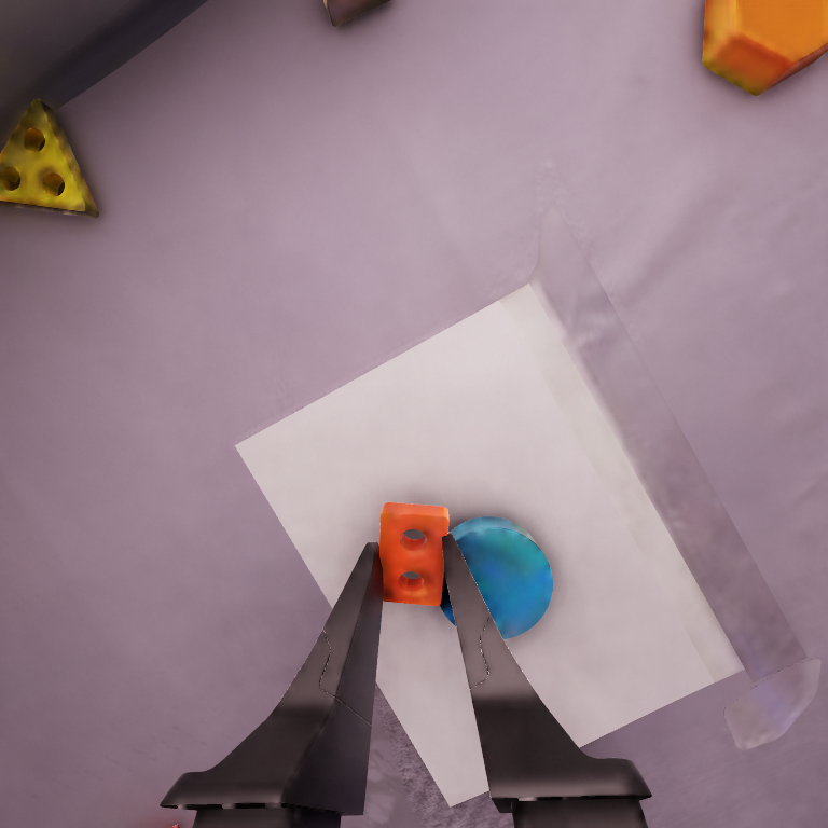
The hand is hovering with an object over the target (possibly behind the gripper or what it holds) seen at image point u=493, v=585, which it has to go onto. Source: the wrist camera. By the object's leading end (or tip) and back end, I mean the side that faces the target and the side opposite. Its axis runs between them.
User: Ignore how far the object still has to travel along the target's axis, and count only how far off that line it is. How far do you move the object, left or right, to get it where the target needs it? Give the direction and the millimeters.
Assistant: 31.6 mm right
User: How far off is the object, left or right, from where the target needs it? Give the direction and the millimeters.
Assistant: 31.6 mm left
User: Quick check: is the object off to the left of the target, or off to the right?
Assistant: It's off to the left.
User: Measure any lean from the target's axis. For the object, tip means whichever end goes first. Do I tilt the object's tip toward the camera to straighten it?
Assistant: No.
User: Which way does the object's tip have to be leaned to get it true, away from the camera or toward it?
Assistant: Away
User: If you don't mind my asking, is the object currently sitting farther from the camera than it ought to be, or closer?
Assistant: closer
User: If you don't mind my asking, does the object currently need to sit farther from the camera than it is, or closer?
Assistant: farther
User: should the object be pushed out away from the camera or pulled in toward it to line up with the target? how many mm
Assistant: pushed out away from the camera, 25.4 mm
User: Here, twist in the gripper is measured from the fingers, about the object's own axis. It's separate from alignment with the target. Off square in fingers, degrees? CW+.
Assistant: +12.7°
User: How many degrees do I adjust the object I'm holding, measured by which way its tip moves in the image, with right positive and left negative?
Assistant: -3.6°
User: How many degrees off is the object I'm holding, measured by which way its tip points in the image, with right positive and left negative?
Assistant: 3.6°
